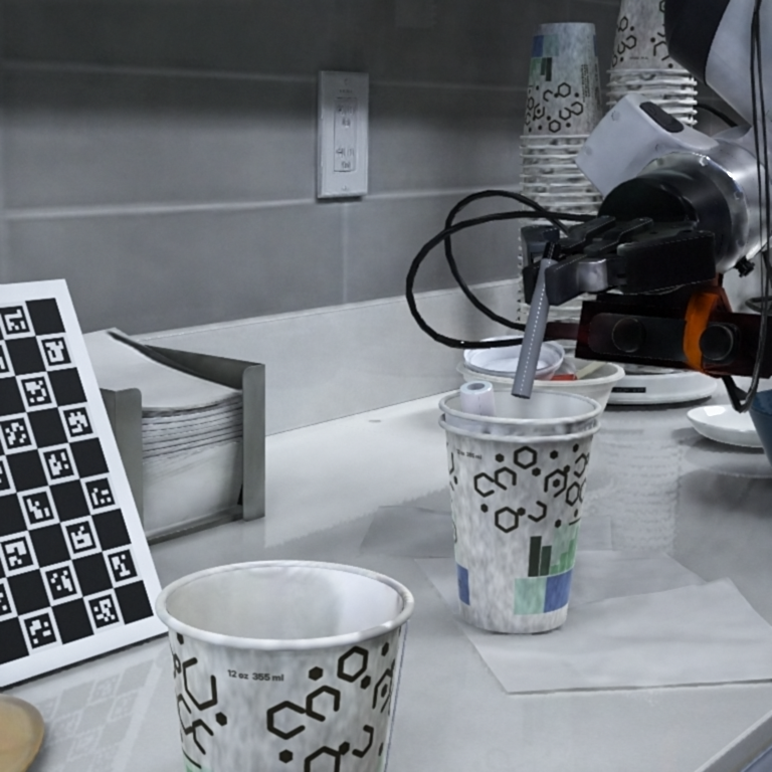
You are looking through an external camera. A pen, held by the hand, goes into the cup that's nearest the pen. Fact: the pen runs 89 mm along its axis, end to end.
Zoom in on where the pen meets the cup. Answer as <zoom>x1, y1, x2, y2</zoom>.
<zoom>380, 220, 660, 500</zoom>
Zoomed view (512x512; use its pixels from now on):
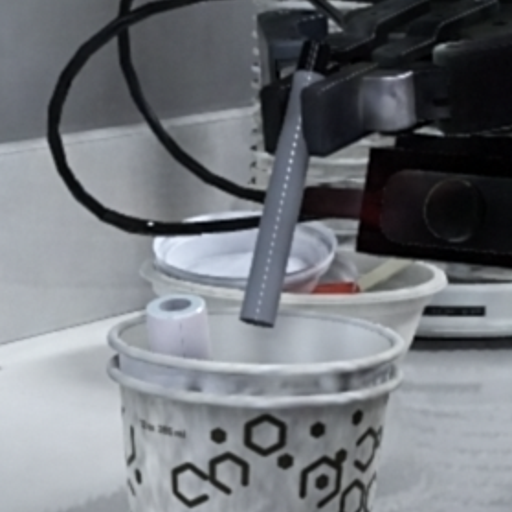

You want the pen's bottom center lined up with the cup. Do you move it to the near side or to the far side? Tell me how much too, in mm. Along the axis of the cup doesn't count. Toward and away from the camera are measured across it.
Hard to tell from this view: probably between 9 mm to the near side and 4 mm to the far side. I'd look again from closer, or from another side.

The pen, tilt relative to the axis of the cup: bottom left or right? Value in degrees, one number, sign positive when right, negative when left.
-10.0

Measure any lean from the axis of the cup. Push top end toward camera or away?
toward

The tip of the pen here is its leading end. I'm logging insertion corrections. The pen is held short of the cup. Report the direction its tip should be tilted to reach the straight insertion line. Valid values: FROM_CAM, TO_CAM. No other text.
FROM_CAM
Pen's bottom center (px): (256, 322)
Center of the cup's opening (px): (254, 336)
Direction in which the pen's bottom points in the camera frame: [-0.22, 0.96, -0.16]
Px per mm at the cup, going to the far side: 0.6
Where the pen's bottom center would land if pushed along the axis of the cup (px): (256, 336)
